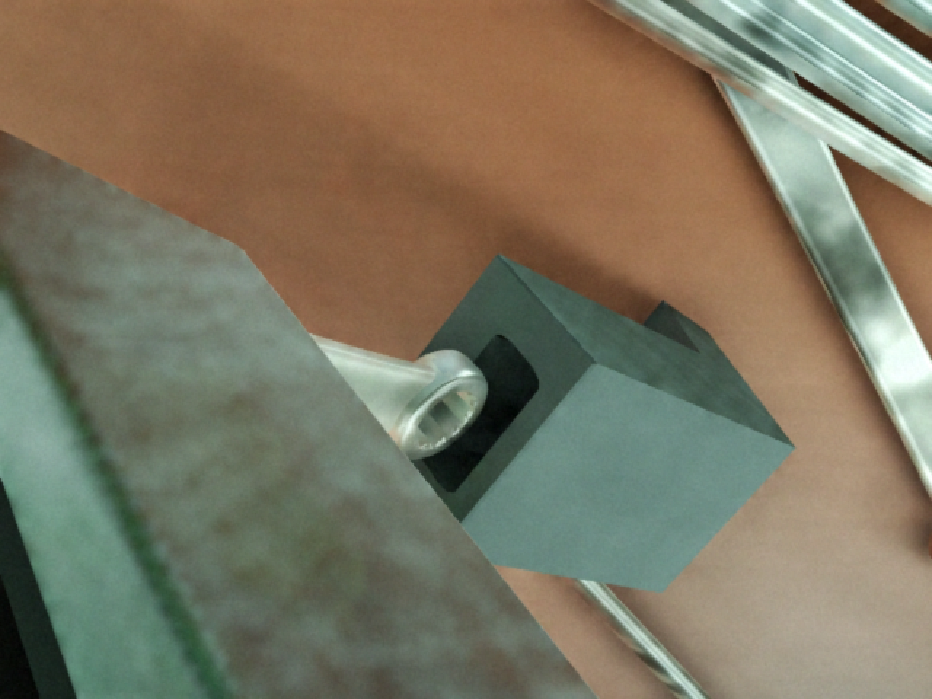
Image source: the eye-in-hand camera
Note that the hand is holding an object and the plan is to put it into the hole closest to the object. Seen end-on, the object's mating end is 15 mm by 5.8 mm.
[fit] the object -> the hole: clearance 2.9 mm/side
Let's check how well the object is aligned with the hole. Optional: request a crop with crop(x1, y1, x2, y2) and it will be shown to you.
crop(280, 310, 610, 640)
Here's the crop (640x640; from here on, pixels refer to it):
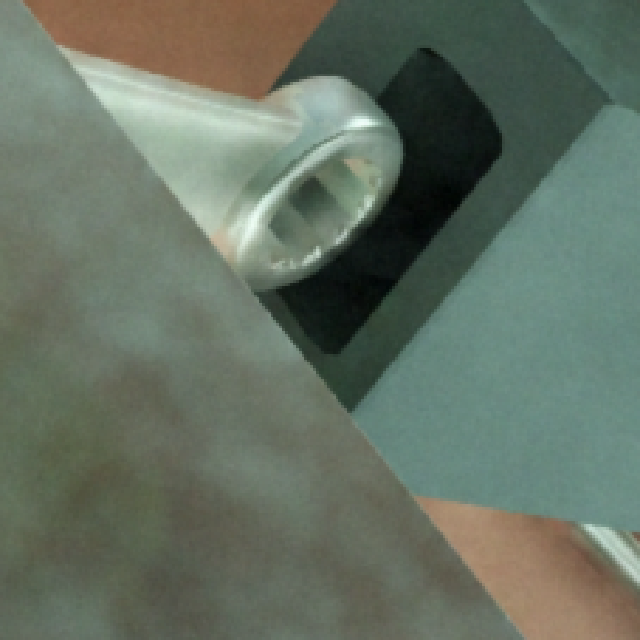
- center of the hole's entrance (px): [377, 200]
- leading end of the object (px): [350, 198]
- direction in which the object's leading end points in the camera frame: [0.49, 0.17, 0.86]
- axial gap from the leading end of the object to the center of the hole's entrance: 1.6 mm
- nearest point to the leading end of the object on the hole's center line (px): [362, 195]
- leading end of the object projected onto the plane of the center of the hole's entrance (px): [366, 203]
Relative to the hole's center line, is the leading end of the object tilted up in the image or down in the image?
up
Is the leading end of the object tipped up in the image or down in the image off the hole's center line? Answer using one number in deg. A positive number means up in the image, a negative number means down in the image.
1.7
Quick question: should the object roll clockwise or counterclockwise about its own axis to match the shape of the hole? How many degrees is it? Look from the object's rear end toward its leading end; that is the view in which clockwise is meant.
0.9° clockwise
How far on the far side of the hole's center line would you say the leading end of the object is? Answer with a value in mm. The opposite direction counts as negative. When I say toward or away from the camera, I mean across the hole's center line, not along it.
1.0
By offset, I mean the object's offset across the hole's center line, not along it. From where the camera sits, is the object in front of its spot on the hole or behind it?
behind
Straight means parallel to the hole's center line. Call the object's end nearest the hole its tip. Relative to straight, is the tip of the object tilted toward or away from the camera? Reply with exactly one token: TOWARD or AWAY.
AWAY
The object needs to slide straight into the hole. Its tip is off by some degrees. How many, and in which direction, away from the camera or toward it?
13.4 degrees, away from the camera.
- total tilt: 13.5°
